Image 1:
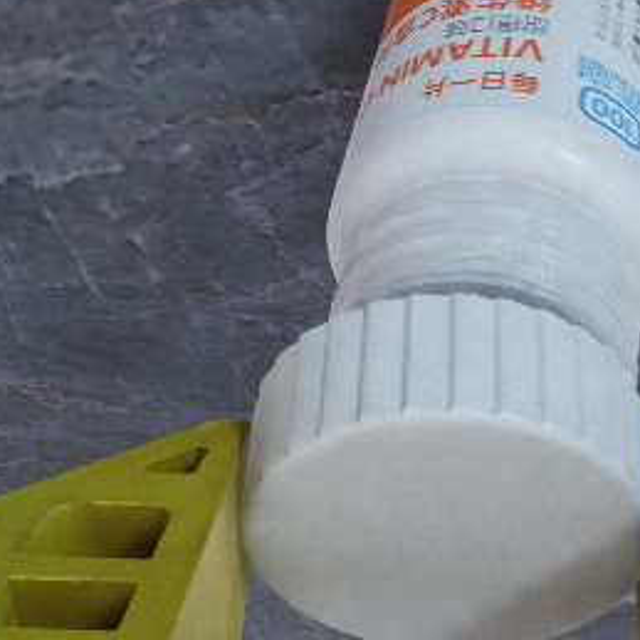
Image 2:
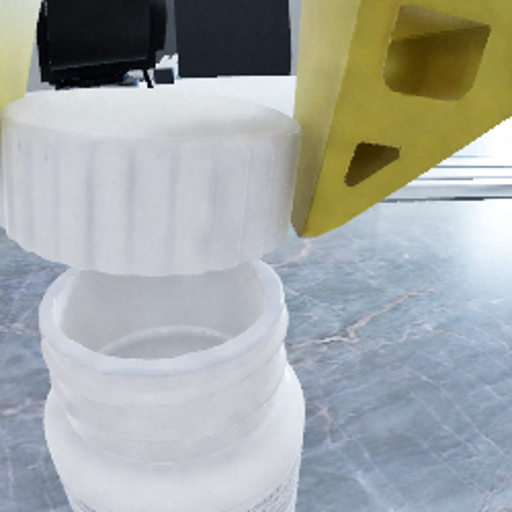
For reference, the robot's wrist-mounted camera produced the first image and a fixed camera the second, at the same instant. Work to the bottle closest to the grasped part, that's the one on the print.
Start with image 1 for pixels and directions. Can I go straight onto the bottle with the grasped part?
Not yet. Tilt the grasped part's rear end 7.2° left, pivoting on its leading end. Shift the grasped part 0.002 m right and 0.005 m away from the camera. Then slide it straight on.
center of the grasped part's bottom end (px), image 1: (448, 429)
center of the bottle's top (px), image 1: (474, 388)
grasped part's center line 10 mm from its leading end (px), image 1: (447, 507)
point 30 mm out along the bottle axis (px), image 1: (436, 618)
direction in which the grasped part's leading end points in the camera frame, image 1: [0.05, -0.69, 0.73]
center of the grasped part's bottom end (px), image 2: (145, 208)
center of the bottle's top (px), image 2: (159, 291)
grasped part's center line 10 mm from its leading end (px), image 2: (148, 140)
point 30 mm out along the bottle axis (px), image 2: (141, 79)
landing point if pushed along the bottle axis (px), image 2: (151, 273)
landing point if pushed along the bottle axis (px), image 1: (462, 354)

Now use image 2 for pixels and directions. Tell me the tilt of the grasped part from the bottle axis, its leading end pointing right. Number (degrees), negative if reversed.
-7.4
